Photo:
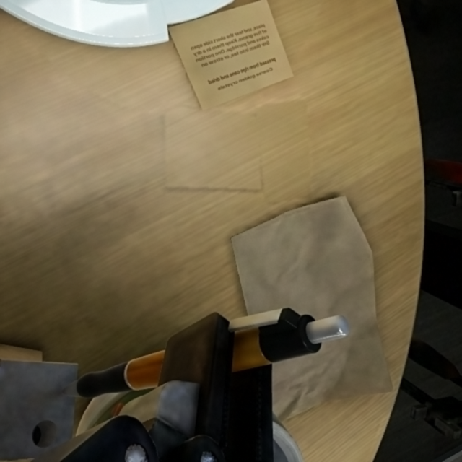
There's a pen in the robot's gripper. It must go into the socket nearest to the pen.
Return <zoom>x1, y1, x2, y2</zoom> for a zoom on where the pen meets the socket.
<zoom>0, 262, 200, 462</zoom>
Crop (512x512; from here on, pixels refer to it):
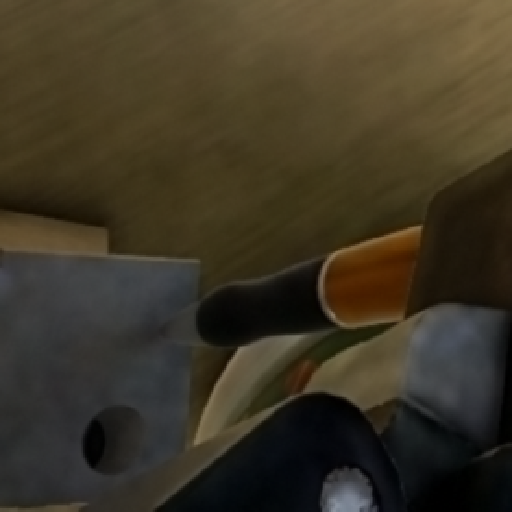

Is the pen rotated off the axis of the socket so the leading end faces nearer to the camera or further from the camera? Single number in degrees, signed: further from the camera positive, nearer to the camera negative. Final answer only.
-4.9

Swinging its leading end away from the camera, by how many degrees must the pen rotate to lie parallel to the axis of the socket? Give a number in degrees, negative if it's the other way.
4.9

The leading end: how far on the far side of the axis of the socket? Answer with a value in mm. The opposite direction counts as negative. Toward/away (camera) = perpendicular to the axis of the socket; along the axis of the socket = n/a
9.3

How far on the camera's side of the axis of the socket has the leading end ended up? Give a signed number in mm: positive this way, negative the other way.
-9.3

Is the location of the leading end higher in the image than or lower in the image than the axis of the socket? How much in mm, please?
higher, 15.2 mm
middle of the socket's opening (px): (115, 439)
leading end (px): (165, 331)
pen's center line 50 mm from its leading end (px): (340, 289)
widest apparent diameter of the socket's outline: 73 px
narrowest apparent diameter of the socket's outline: 61 px
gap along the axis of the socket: 1.0 mm
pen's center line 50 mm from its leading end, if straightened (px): (315, 288)
